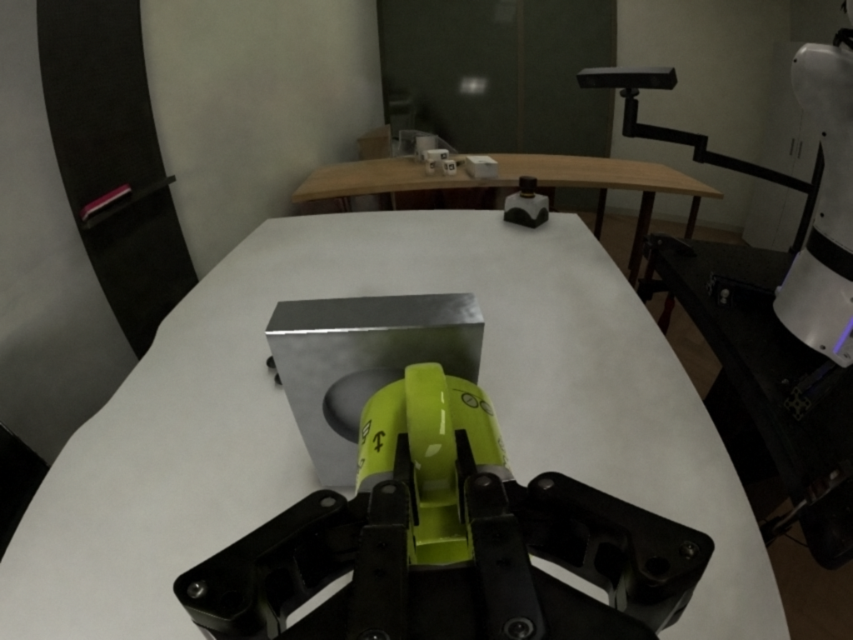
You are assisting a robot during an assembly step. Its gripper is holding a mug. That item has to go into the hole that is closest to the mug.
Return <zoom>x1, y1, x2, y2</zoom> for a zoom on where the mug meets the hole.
<zoom>230, 230, 590, 590</zoom>
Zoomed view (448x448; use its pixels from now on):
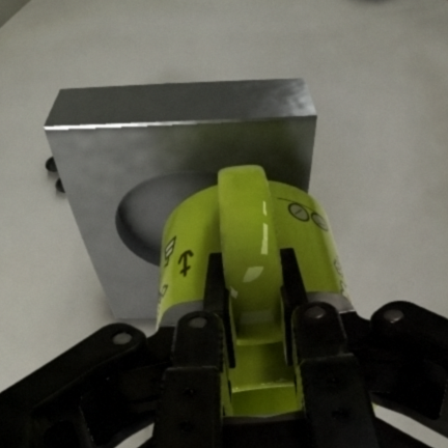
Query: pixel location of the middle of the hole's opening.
[193, 227]
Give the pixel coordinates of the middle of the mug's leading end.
[246, 240]
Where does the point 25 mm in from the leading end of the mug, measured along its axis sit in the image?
[250, 280]
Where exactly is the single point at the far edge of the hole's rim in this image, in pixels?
[197, 272]
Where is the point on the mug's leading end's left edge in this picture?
[162, 243]
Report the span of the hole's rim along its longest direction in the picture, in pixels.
156
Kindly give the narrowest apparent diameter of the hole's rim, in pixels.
101
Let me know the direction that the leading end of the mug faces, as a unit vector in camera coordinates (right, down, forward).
[-0.08, -0.56, 0.83]
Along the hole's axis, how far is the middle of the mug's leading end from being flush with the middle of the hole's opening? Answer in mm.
18.8 mm
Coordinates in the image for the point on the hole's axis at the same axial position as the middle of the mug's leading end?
[192, 255]
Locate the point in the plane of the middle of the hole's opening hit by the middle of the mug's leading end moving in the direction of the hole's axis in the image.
[243, 212]
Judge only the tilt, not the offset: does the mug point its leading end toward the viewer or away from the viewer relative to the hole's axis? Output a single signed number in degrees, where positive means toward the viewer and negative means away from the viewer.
-1
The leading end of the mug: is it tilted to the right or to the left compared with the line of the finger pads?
left
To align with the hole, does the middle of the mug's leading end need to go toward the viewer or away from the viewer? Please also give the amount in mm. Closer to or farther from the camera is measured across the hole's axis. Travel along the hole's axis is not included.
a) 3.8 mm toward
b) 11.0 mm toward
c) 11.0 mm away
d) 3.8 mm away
c
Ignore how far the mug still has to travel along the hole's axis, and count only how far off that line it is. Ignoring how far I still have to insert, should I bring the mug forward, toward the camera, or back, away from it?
I should bring it back.
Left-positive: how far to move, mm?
27.3 mm
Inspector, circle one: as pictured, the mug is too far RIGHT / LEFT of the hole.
Right
